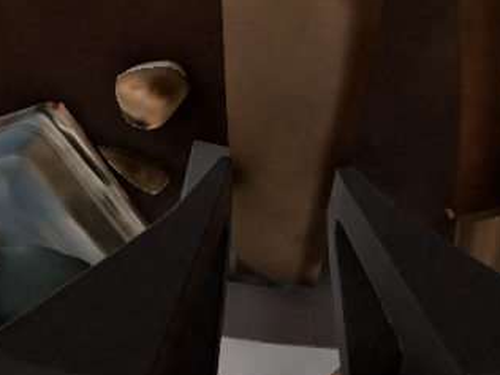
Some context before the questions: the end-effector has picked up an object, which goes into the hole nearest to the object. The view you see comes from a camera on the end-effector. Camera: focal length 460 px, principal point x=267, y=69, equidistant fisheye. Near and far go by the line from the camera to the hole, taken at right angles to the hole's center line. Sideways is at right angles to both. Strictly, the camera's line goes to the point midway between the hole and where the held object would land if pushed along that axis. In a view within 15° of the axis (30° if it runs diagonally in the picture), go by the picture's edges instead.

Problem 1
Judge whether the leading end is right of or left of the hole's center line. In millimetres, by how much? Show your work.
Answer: Leading end at x=279, y=266, hole at x=259, y=271
Gap along the axis ≈ 6.1 mm
Pushed straight in, it lands at x=274, y=275
Its miss has a component of 14.9 px right
Scale that way ≈ 2.79 px/mm
Offset = 14.9 / 2.79 = 5.3 mm
Final answer: right, 5.3 mm
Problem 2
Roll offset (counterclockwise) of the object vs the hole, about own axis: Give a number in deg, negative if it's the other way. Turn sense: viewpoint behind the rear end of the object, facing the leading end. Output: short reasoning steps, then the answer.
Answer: Across its leading end, its midline runs from x=241, y=258 to x=317, y=274
Matched to the hole, that would run from x=239, y=265 to x=318, y=267
So it's rolled about 11° clockwise
Final answer: -11
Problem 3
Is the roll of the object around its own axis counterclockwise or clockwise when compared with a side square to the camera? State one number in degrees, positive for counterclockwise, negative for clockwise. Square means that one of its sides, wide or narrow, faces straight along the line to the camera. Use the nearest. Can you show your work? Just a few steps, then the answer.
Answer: Across its leading end, its midline runs from x=241, y=258 to x=317, y=274
Square to the camera, that would run from x=240, y=262 to x=318, y=270
So it's rolled about 7° clockwise
Final answer: -7
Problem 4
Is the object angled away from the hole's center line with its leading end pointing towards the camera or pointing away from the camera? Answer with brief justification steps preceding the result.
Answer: Leading end at x=279, y=266
50 mm back along its center line: x=287, y=184
If it were straight, that would be at x=331, y=168
The difference has a component of 27.6 px towards the camera
At about 2.38 px/mm, that's 27.6 / 2.38 = 11.6 mm
Its rear end leans asin(11.6 / 50) = 13° that way, so its leading end points away from the camera
Final answer: away
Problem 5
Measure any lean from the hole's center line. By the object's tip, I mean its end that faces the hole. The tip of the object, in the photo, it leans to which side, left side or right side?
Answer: right
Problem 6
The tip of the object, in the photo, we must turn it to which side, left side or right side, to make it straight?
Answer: left
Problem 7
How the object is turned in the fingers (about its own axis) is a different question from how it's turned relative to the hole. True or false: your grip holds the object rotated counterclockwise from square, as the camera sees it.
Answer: False
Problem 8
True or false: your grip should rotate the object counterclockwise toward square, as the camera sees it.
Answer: True
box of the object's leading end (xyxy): [236, 245, 320, 288]
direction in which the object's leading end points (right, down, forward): [-0.02, 0.77, 0.64]
